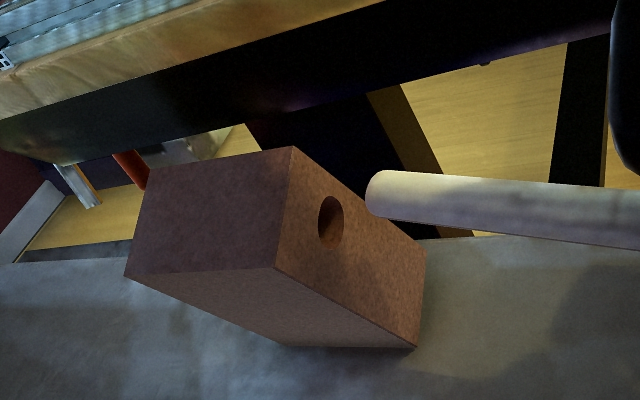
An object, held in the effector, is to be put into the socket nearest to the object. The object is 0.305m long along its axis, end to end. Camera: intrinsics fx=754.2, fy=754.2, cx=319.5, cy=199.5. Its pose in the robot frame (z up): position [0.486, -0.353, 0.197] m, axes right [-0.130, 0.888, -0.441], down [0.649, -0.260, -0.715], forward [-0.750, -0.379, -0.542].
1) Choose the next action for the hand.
Tilt the object's rear end 11° up in the image and 4° away from the camera, pivoting on its leading end. Move the object 6.1 mm down in the image and 0.8 mm towards the camera. Then slide it straight in.

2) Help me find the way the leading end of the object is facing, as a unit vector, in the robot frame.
[-0.40, -0.91, 0.09]

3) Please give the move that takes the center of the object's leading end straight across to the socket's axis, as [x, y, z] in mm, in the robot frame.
[4.5, -1.1, -4.0]

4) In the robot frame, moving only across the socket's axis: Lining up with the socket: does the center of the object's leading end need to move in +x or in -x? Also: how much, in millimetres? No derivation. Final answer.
+x, 4.5 mm

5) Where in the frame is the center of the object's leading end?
(370, 192)

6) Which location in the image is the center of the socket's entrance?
(331, 222)

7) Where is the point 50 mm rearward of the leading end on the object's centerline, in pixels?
(589, 215)

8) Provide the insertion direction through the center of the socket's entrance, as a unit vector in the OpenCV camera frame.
[-0.83, 0.09, 0.55]

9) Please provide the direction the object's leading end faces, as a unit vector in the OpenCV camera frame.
[-0.80, -0.09, 0.60]

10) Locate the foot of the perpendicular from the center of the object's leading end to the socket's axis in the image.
(371, 219)

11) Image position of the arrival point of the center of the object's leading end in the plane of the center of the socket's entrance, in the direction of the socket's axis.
(330, 197)

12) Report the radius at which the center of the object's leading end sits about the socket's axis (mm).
6.1 mm
